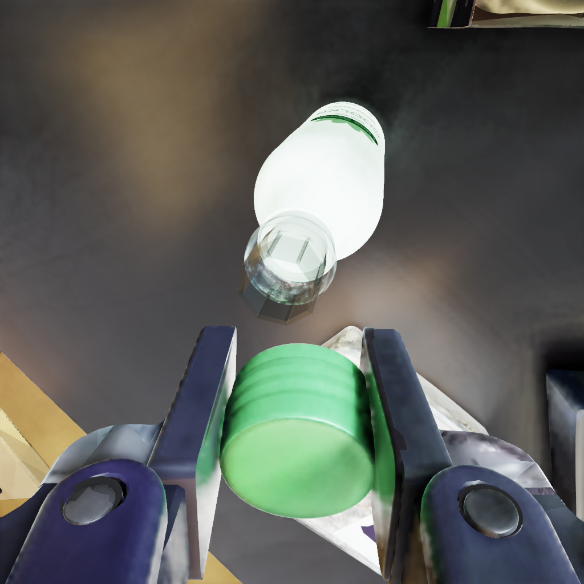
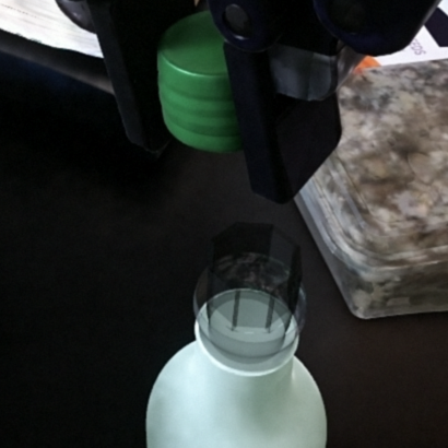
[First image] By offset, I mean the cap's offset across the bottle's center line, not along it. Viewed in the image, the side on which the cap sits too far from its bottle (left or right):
Right
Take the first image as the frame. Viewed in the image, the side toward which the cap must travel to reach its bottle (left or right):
Left
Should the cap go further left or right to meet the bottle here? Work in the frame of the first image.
left
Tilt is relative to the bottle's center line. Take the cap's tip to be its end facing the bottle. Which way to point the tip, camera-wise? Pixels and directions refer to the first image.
Toward the camera.
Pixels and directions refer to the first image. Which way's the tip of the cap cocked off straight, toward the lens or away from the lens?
Away
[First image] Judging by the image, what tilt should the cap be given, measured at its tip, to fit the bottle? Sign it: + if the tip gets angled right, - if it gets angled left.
7°
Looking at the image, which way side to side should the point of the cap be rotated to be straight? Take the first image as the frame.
Right
